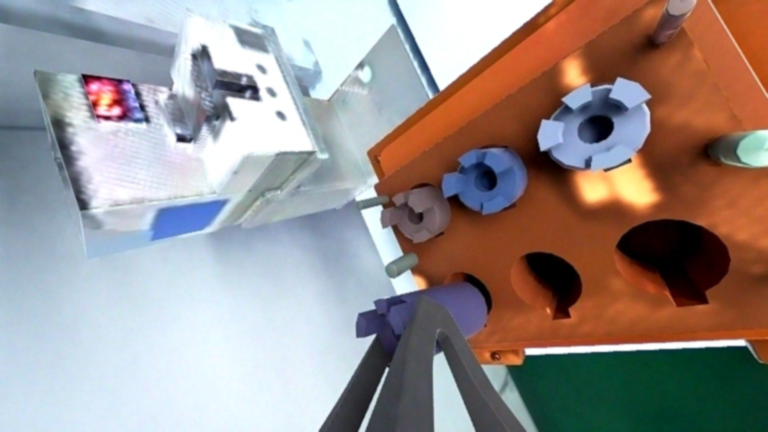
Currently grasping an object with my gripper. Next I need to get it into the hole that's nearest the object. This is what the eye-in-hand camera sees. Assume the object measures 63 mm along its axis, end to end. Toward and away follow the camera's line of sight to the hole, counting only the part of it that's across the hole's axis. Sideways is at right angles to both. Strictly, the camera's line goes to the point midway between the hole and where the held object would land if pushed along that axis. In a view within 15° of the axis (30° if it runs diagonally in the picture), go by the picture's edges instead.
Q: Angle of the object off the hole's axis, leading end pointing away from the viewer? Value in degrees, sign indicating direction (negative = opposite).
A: 7
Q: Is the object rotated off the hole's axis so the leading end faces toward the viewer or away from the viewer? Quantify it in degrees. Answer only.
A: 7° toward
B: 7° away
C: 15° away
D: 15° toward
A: B
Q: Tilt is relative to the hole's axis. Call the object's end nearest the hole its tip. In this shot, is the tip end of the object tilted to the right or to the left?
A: It's tilted to the right.
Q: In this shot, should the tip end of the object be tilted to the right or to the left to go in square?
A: It should be tilted to the left.
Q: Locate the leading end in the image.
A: (462, 306)
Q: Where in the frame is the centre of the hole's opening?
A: (467, 300)
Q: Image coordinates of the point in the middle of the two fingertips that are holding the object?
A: (411, 317)
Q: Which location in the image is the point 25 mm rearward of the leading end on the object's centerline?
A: (436, 316)
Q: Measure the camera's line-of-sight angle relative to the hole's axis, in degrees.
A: 35
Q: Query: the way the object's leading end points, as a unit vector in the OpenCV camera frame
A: [0.72, 0.04, 0.69]
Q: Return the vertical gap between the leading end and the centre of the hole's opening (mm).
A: 7.0
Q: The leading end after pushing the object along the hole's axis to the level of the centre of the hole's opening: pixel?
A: (467, 301)
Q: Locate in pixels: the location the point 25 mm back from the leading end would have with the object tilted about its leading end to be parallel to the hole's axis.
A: (442, 330)
